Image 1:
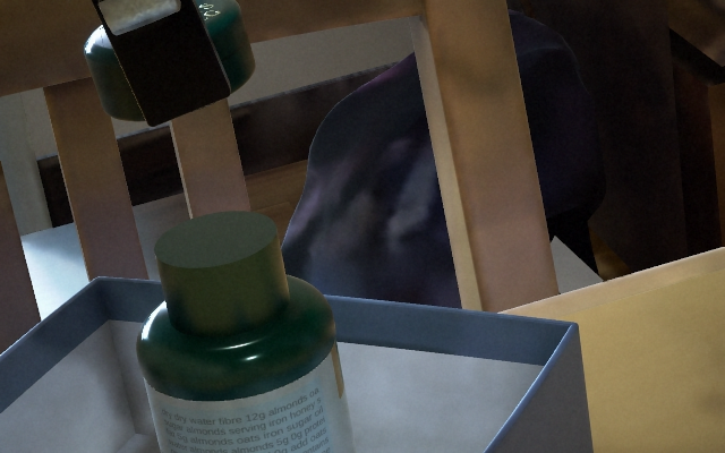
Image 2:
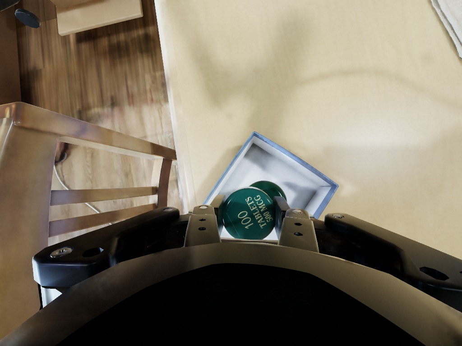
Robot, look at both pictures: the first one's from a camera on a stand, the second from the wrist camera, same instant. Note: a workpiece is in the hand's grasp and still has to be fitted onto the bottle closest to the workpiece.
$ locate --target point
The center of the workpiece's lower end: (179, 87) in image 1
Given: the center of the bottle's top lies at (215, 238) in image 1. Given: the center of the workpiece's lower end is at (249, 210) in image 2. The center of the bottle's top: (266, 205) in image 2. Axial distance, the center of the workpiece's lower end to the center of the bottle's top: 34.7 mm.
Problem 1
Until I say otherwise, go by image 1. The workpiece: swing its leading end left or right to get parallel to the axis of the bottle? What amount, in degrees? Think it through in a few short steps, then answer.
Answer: Leading end at (179, 87)
10 mm back along its center line: (168, 50)
If it were straight, that would be at (172, 50)
The difference has a component of 3.7 px left
At about 4.06 px/mm, that's 3.7 / 4.06 = 0.9 mm
Its tail end leans asin(0.9 / 10) = 5° that way, so its leading end points right
Answer: 5° left

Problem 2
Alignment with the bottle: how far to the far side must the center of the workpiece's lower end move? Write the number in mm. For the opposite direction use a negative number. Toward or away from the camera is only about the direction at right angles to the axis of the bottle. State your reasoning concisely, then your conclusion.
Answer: Leading end at (179, 87), bottle at (215, 238)
Gap along the axis ≈ 34.7 mm
Pushed straight on, it lands at (205, 211)
Its miss has a component of 28.3 px to the far side
Scale that way ≈ 1.65 px/mm
Offset = 28.3 / 1.65 = 17.2 mm
Answer: -17.2
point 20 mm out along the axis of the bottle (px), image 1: (200, 166)
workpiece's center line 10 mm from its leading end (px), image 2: (248, 213)
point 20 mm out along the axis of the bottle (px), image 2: (268, 207)
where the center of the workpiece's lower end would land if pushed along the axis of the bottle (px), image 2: (248, 206)
